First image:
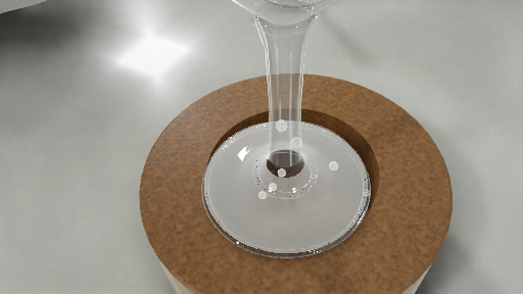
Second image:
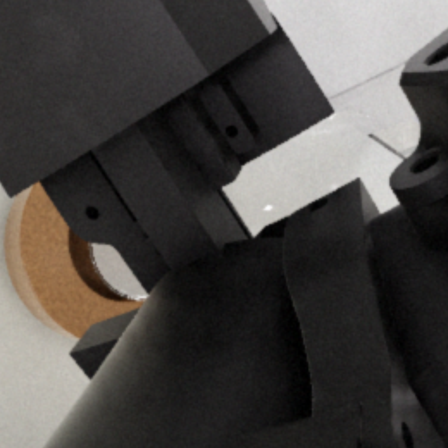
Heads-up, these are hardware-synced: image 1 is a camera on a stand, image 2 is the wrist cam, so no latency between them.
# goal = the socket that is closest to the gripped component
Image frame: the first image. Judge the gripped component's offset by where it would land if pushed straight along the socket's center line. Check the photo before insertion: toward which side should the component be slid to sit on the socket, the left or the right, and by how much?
The right, 2.3 mm

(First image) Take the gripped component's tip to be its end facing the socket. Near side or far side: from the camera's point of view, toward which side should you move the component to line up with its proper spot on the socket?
Far side

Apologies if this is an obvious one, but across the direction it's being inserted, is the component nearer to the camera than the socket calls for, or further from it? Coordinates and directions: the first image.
nearer

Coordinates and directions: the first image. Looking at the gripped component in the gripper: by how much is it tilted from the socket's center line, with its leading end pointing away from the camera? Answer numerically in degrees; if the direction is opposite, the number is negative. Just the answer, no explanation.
0

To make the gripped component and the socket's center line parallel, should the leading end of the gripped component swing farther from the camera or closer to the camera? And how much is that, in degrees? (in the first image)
0°
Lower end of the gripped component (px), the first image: (285, 183)
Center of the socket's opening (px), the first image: (291, 166)
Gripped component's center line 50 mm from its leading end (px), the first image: (284, 61)
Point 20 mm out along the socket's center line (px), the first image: (291, 126)
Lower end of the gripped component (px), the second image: (140, 245)
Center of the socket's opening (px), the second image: (125, 241)
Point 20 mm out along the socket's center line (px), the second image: (145, 238)
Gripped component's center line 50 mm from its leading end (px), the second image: (196, 233)
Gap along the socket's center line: 0.3 mm
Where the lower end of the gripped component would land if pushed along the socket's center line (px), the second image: (139, 245)
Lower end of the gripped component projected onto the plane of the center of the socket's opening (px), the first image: (285, 183)
